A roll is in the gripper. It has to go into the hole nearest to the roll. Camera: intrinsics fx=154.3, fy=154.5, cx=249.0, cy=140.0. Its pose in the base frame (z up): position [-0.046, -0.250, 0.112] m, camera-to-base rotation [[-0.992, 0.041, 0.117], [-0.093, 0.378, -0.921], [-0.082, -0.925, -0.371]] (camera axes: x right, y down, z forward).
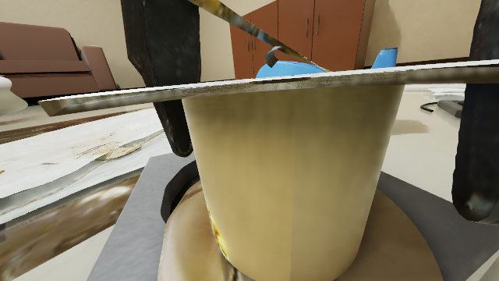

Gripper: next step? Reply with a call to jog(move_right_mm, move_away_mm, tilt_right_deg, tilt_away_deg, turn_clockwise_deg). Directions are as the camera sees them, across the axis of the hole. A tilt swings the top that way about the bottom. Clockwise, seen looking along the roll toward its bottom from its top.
jog(-12.9, 26.1, 0, 0, 0)
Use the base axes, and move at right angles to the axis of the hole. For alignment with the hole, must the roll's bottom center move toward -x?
No
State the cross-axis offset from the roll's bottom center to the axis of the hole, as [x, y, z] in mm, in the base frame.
[15.2, -24.8, 0.0]
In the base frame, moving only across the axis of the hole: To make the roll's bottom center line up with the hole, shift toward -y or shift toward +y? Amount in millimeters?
24.8 mm -y
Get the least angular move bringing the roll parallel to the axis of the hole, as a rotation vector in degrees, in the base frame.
[0, 0, 0]
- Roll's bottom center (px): [277, 207]
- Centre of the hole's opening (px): [244, 175]
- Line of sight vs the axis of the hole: 56°
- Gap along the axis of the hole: 3.4 mm
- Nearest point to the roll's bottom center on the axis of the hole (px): [244, 169]
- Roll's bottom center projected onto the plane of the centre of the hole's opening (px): [278, 214]
